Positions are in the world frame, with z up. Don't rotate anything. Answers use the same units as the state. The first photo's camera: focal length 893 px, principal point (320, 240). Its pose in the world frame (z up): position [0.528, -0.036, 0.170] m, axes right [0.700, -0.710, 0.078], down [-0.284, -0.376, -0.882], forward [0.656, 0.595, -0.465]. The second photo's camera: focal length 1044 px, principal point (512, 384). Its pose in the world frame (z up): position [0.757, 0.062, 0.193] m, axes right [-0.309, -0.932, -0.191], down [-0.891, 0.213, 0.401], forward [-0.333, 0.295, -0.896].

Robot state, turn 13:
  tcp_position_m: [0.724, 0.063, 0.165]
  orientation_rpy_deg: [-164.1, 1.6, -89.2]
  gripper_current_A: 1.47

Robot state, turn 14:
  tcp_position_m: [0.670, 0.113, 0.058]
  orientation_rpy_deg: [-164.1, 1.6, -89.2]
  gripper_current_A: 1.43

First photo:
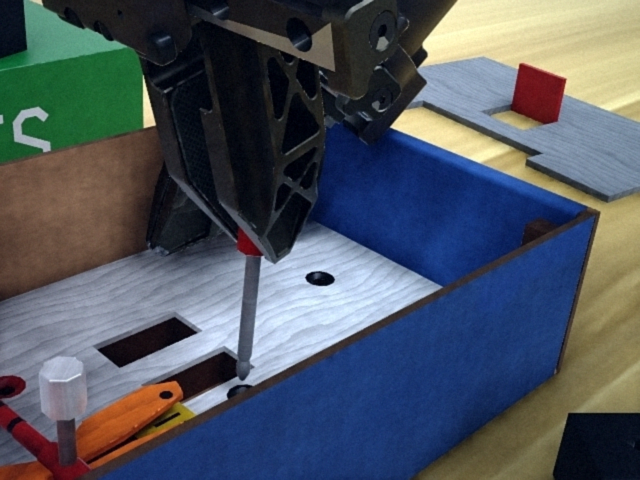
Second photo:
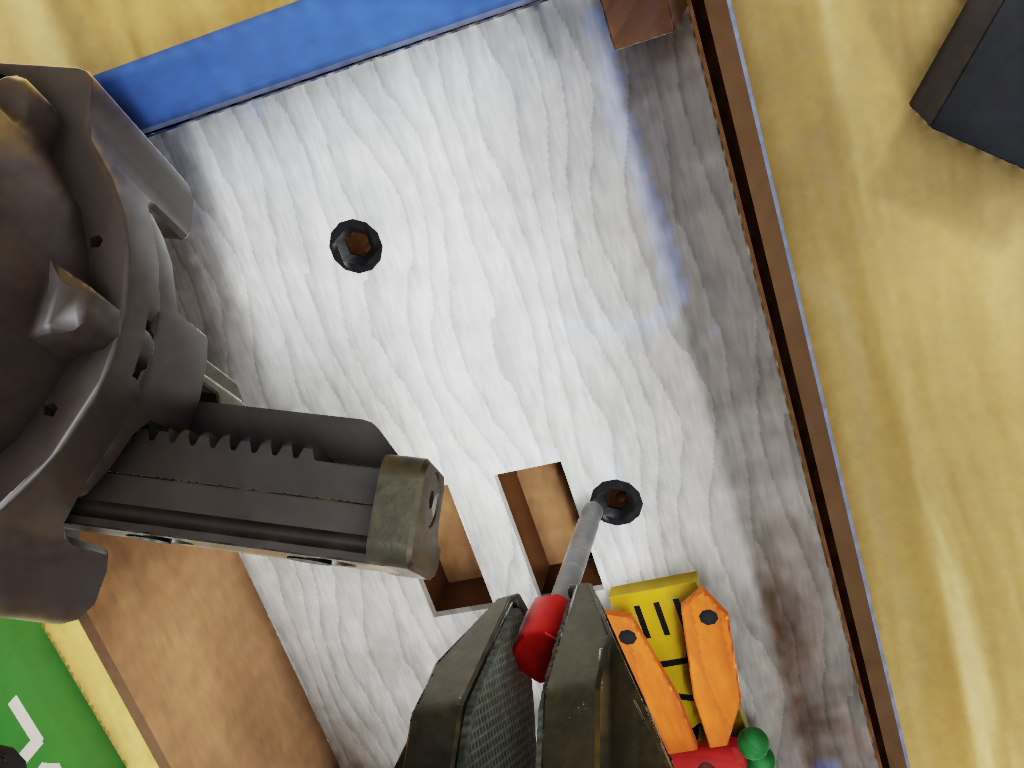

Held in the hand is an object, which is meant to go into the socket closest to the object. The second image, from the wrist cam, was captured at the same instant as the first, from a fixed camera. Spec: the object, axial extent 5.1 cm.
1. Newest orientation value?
[-164.1, 1.6, -89.2]
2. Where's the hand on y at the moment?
0.113
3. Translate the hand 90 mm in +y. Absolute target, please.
[0.670, 0.203, 0.058]
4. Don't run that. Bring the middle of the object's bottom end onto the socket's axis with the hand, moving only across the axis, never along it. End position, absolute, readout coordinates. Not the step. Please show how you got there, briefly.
Now at [0.670, 0.113, 0.058]
Move by [-0.002, -0.003, 0.000]
x: 0.670 - 0.002 = 0.668
y: 0.113 - 0.003 = 0.110
z: 0.058 + 0.000 = 0.058
Final answer: [0.668, 0.110, 0.058]
